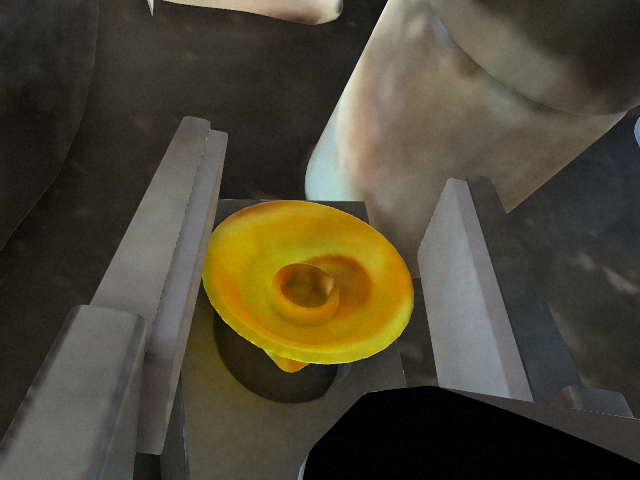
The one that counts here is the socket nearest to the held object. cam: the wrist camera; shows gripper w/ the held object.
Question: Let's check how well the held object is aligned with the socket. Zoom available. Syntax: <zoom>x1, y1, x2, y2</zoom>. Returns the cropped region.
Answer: <zoom>180, 180, 460, 460</zoom>
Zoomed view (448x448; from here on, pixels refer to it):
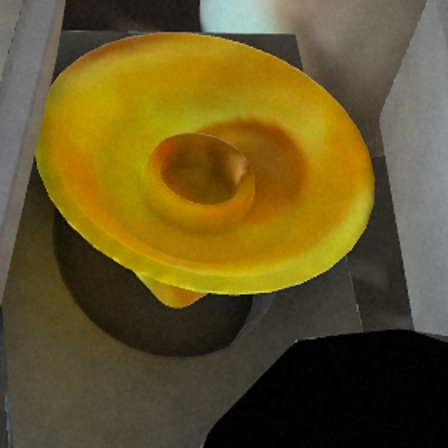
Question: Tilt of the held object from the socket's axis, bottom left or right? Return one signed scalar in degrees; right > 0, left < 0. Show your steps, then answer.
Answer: Bottom at [179, 243]
10 mm back along its center line: [196, 188]
If it were straight, that would be at [205, 213]
The difference has a component of 7.9 px left
At about 8.67 px/mm, that's 7.9 / 8.67 = 0.9 mm
Its upper end leans asin(0.9 / 10) = 5° that way, so its bottom points right
Answer: 5
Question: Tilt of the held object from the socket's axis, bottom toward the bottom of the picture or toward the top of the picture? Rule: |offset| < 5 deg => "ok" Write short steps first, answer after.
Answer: Bottom at [179, 243]
10 mm back along its center line: [196, 188]
If it were straight, that would be at [205, 213]
The difference has a component of 26.0 px toward the top of the picture
At about 8.38 px/mm, that's 26.0 / 8.38 = 3.1 mm
Its upper end leans asin(3.1 / 10) = 18° that way, so its bottom points toward the bottom of the picture
Answer: down
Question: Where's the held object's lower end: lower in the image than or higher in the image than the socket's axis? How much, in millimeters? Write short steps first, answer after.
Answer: Bottom at [179, 243], socket at [172, 237]
Gap along the axis ≈ 4.7 mm
Pushed straight in, it lands at [168, 256]
Its miss has a component of 19.6 px toward the bottom of the picture
Scale that way ≈ 7.76 px/mm
Offset = 19.6 / 7.76 = 2.5 mm
Answer: 2.5 mm lower
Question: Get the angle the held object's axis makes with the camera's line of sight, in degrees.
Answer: 40
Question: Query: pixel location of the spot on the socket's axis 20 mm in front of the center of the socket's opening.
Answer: [225, 174]
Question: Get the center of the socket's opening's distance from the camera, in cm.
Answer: 13.0 cm
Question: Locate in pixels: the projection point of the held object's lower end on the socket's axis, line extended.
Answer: [183, 223]
